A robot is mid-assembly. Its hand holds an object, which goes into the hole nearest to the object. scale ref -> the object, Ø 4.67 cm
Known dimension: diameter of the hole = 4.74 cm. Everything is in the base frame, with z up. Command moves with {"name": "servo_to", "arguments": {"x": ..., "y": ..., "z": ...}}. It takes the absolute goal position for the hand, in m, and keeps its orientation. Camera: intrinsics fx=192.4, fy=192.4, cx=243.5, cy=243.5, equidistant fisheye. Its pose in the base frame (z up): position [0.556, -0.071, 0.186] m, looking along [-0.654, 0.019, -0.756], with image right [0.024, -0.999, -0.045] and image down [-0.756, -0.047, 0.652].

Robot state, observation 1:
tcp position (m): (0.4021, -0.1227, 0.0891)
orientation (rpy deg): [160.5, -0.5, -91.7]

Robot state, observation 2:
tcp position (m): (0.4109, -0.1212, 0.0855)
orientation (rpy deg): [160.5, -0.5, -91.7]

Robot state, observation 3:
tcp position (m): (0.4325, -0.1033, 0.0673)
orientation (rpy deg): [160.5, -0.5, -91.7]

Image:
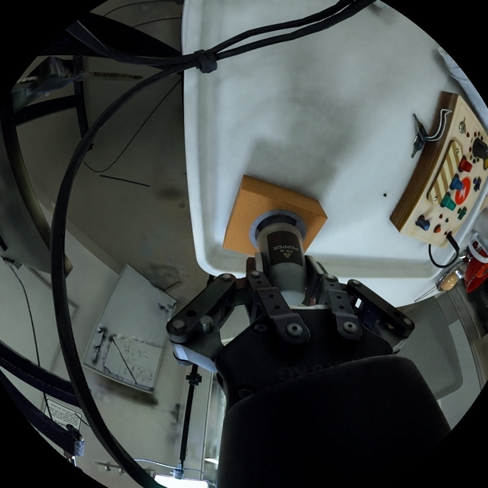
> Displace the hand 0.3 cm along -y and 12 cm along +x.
{"name": "servo_to", "arguments": {"x": 0.5525, "y": -0.1063, "z": 0.0673}}
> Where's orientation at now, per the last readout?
[160.5, -0.5, -91.7]
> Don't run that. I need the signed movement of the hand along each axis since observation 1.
(0.0304, 0.0194, -0.0218)
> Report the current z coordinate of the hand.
0.0673
